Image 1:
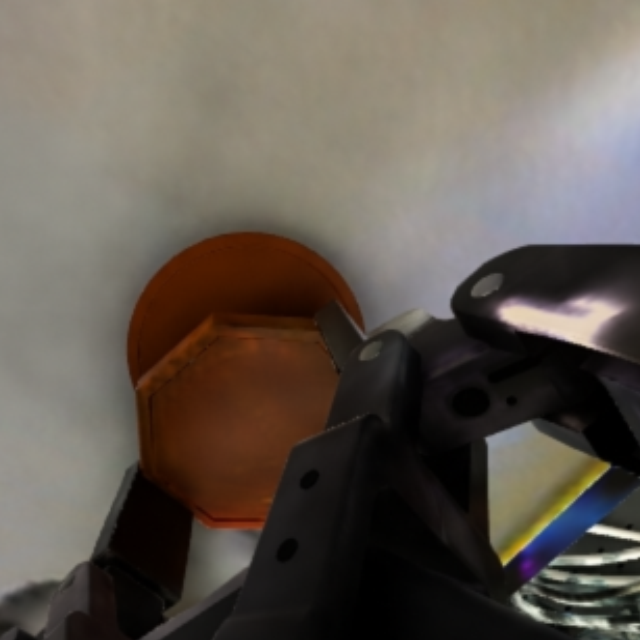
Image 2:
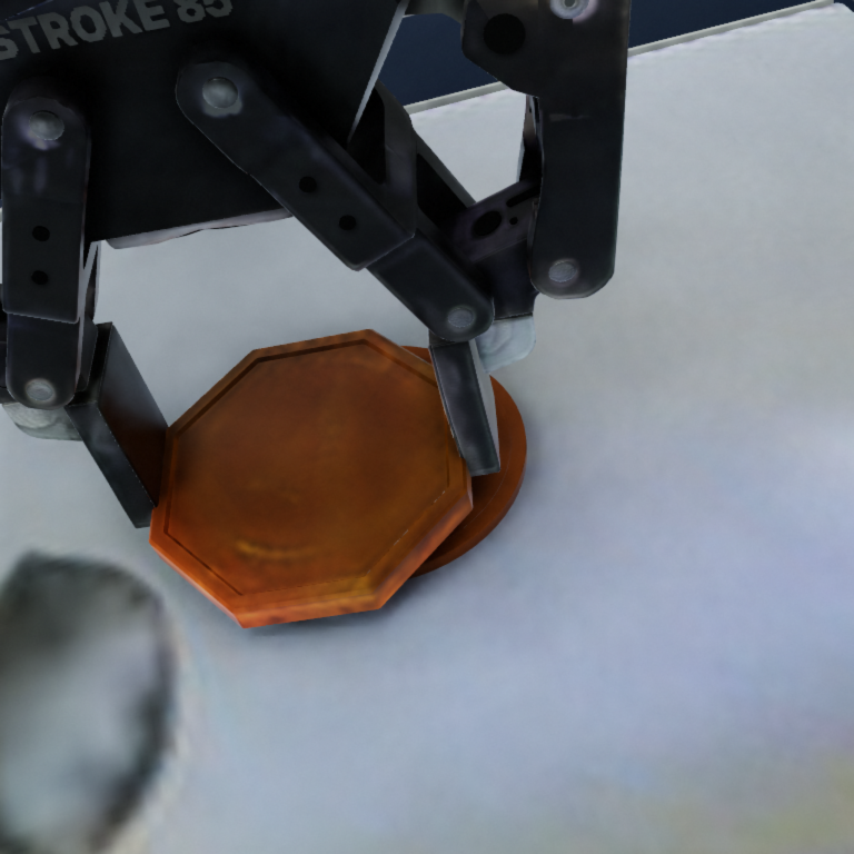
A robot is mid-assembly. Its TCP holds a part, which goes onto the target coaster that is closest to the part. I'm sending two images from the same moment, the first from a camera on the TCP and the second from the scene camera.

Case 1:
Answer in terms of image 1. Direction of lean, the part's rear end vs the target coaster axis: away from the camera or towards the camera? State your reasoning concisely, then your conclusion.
If it were straight, the part would be seen about 25° from end-on
It's seen about 32° from end-on
Its rear end leans 32 - 25 = 7° away from the camera, so its leading end points towards the camera
Answer: away

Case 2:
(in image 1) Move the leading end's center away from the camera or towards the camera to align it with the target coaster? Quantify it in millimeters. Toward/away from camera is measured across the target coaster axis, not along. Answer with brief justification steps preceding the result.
Image 1: leading end at (258,426), target coaster at (248,359)
Image 2: leading end at (316,480), target coaster at (369,450)
Let g be the gap along the axis, d the offset away from image 1's camera, and s the offset to the right in image 1
s ≈ 0.2 mm
In image 1 it looks 18.8 mm out along the axis: 0.29 g + 0.96 d = 18.8
In image 2 it looks -3.2 mm out along the axis: 0.69 g - 0.52 d - 0.51 s = -3.2
Solving: g = 8.4 mm, d = 17.1 mm
Answer: 17.1 mm towards
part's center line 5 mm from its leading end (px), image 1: (259,436)
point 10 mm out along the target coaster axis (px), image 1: (249,370)
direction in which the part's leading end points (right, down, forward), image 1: [-0.08, -0.50, 0.86]
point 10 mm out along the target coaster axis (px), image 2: (361,418)
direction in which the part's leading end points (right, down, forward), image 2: [0.20, 0.60, 0.78]
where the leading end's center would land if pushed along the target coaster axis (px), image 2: (323,506)
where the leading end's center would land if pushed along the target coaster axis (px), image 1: (256,414)

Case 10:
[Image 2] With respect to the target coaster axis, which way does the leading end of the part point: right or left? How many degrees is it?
5° right

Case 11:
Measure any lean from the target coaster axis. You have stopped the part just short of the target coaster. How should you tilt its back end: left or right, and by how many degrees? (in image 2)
Right, 5°

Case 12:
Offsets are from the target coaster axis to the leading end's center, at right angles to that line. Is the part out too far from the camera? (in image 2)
No

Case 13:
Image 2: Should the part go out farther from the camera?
Yes
